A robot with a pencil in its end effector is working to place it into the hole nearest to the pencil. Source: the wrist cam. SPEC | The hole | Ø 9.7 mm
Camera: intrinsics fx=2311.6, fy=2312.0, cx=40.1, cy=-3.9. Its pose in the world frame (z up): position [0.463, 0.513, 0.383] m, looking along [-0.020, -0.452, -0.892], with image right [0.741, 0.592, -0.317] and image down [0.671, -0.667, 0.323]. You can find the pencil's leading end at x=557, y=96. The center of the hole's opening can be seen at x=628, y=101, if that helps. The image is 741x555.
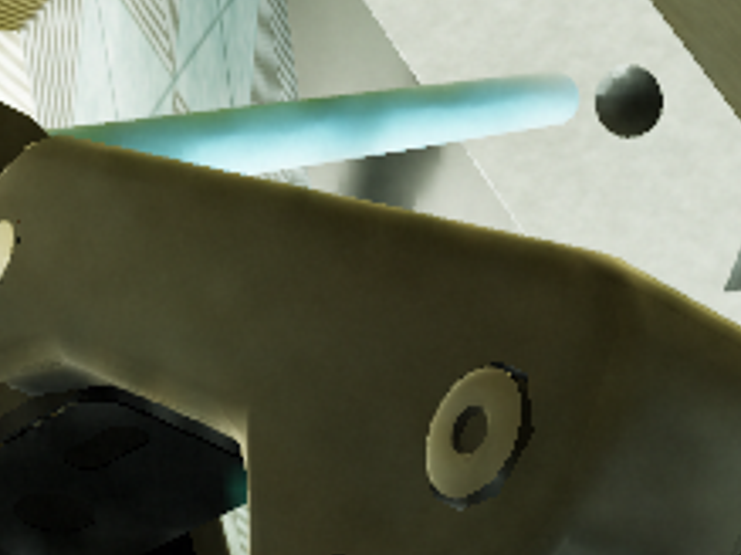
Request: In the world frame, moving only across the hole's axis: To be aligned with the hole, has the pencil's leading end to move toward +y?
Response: yes
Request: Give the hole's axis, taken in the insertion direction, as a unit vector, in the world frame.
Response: [0.48, 0.00, -0.88]
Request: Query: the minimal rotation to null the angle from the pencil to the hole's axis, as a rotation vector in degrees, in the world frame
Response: [0, -5, 0]
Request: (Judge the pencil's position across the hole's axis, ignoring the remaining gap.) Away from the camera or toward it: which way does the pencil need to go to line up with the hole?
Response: toward
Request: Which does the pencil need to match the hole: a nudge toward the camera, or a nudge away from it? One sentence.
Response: It needs a nudge toward the camera.
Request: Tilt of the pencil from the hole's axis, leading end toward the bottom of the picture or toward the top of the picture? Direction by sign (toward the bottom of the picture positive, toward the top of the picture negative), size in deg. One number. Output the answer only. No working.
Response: -4
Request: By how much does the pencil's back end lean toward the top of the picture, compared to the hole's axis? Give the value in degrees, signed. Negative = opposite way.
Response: -4
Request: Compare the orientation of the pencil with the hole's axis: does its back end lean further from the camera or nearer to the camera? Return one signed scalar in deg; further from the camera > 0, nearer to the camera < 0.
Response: -4
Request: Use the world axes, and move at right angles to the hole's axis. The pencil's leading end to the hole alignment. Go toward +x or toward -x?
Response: +x
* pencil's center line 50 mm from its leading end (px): x=371, y=122
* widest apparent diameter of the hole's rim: 74 px
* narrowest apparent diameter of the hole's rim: 69 px
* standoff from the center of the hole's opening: 15.8 mm
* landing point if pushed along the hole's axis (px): x=612, y=97
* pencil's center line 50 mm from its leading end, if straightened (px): x=344, y=93
